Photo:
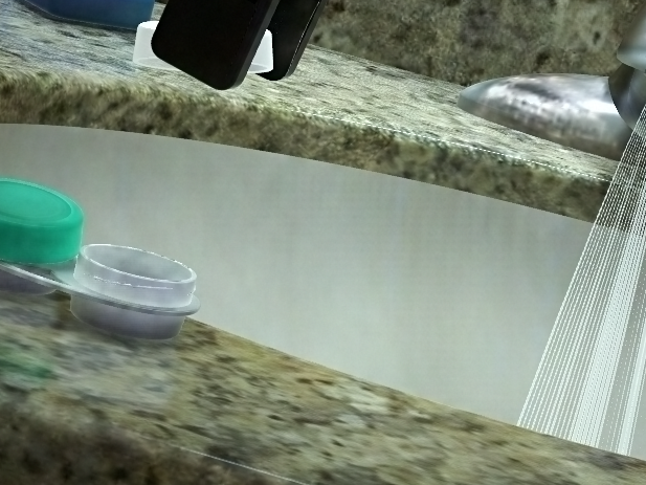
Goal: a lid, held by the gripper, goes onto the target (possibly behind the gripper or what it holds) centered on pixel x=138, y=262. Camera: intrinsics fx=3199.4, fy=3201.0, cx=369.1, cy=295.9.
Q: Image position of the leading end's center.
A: (202, 65)
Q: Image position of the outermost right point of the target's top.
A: (197, 276)
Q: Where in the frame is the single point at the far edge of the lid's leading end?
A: (205, 59)
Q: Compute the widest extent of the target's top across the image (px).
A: 122 px
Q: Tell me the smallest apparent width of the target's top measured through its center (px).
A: 27 px
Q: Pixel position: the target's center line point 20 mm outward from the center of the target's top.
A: (158, 177)
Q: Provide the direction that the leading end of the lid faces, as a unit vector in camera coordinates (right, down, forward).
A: [-0.06, 0.98, 0.17]
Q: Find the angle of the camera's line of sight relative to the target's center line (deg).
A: 77°
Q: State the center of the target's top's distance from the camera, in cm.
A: 71.7 cm
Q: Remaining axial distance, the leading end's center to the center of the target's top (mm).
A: 43.9 mm
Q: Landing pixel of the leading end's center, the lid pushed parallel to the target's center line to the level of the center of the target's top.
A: (159, 250)
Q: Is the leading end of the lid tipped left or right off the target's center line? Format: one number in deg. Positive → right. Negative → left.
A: 10
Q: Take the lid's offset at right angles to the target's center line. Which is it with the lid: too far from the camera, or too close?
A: Too far from the camera, 16.5 mm.
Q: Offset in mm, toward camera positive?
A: -16.5 mm
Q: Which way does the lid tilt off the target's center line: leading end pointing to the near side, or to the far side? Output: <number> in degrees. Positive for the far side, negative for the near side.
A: -4
